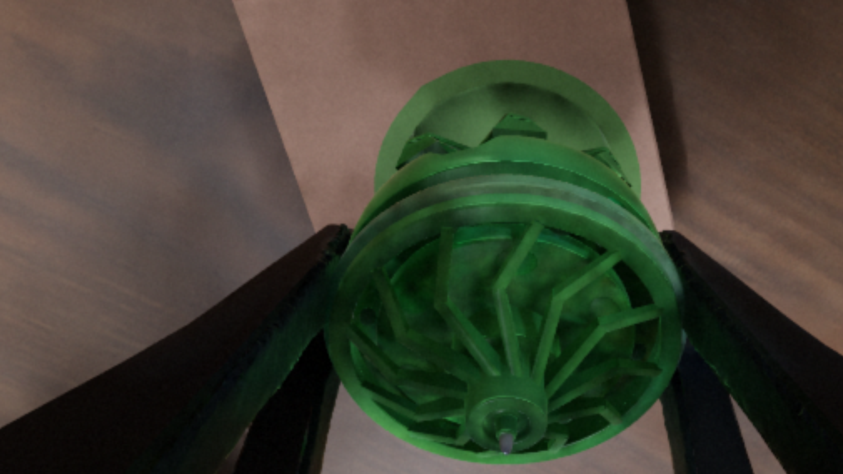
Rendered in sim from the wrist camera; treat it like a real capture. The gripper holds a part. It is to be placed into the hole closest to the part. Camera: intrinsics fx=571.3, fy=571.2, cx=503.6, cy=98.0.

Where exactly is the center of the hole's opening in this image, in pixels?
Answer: (506, 191)

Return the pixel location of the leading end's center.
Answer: (504, 239)

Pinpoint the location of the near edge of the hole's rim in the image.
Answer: (508, 80)

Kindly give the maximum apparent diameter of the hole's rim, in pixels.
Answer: 222 px

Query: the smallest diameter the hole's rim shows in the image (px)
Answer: 208 px

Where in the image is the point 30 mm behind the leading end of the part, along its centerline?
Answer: (505, 387)

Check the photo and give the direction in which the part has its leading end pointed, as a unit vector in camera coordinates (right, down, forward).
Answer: [0.00, -0.41, 0.91]

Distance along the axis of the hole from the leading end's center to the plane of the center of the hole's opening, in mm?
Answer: 33.0 mm

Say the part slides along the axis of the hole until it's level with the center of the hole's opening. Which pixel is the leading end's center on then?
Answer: (505, 174)

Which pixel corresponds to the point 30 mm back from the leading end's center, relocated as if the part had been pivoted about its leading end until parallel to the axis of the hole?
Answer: (502, 348)

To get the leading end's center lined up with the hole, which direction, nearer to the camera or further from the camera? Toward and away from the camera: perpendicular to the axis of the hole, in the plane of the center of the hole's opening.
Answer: Further

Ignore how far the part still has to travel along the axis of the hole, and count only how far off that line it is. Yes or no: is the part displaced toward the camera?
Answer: Yes

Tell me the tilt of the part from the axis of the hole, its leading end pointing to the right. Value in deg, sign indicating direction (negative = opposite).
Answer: -1

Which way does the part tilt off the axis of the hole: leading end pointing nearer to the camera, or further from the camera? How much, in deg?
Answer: Nearer, 12 degrees

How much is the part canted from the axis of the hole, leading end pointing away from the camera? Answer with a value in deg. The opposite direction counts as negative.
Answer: -12
